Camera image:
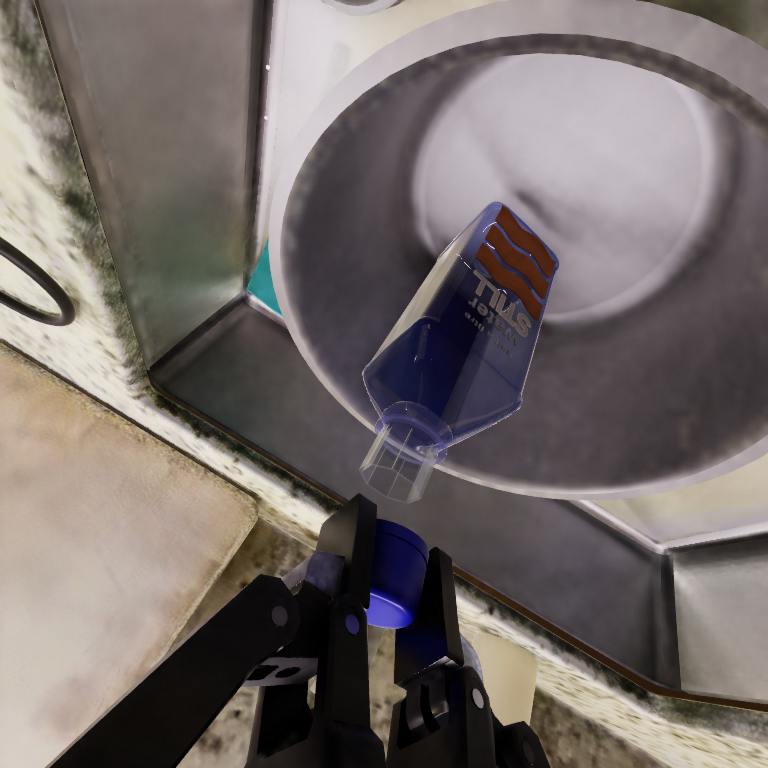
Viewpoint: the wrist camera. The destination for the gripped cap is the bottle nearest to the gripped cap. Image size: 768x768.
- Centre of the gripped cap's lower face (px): (385, 543)
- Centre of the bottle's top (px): (389, 484)
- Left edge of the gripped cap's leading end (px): (343, 528)
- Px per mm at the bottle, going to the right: 2.6
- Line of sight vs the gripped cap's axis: 63.5°
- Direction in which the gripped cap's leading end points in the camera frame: [0.25, -0.62, 0.74]
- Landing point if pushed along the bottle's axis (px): (406, 496)
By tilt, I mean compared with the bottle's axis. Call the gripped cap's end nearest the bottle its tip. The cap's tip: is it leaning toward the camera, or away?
away
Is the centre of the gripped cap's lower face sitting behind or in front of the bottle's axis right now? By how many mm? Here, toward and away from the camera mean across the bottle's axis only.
3 mm behind
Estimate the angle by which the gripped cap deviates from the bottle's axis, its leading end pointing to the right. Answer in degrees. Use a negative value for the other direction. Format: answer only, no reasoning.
-7.8
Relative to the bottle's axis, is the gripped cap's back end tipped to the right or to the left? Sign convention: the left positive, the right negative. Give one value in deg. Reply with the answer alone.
-7.8
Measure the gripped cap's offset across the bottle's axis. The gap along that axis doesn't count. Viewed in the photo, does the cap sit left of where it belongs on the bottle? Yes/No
No
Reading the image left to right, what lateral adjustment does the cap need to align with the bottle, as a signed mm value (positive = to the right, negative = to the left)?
-8 mm
